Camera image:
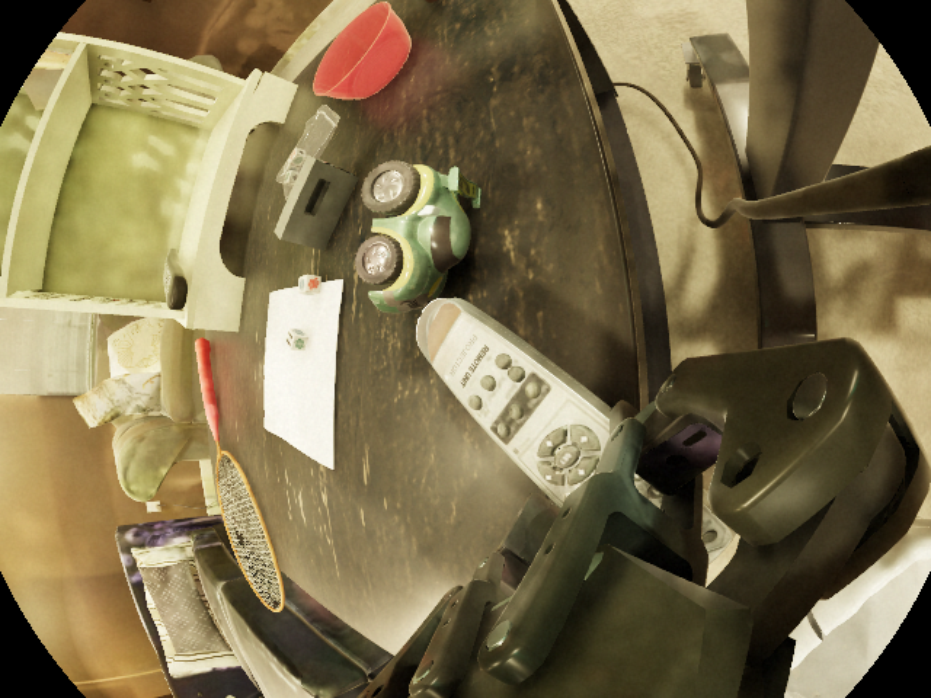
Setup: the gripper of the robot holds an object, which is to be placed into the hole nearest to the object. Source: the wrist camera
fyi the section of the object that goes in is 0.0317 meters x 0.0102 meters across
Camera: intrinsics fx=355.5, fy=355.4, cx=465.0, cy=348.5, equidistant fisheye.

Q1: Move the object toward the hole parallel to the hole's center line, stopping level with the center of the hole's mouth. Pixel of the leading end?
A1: (304, 204)
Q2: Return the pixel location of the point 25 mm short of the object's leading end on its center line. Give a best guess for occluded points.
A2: (462, 345)
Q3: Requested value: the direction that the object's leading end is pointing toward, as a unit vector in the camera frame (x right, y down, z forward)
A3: [-0.70, -0.61, 0.37]
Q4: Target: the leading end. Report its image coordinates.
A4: (426, 314)
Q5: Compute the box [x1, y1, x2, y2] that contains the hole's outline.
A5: [302, 177, 331, 217]
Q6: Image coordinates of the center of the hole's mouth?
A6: (316, 197)
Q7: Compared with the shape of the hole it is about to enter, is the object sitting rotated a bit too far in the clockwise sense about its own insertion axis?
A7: No
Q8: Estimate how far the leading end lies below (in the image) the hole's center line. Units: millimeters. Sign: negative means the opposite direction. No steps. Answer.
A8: 1.3
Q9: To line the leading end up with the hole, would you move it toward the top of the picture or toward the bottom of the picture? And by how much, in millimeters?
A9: Up, 1.3 mm
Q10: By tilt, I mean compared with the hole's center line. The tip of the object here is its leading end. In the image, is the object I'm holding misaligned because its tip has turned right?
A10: No
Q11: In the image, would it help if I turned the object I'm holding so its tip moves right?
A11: Yes
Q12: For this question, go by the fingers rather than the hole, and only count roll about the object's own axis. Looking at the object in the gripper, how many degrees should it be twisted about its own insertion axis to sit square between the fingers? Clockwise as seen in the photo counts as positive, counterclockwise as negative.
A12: 9°
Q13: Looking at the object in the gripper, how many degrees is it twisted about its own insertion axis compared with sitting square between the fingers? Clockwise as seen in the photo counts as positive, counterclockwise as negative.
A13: -9°
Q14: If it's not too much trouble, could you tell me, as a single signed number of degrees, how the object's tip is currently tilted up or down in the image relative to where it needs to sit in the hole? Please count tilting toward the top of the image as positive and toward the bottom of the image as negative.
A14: +7°
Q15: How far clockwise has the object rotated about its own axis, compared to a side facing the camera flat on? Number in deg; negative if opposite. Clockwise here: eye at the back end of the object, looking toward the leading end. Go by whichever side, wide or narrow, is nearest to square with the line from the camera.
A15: -30
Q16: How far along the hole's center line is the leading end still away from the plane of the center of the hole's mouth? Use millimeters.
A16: Can't tell exactly from this far: about 174 to 208 mm. A closer look would settle it.
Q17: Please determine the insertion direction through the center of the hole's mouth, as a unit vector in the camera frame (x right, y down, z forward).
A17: [-0.64, -0.58, 0.50]
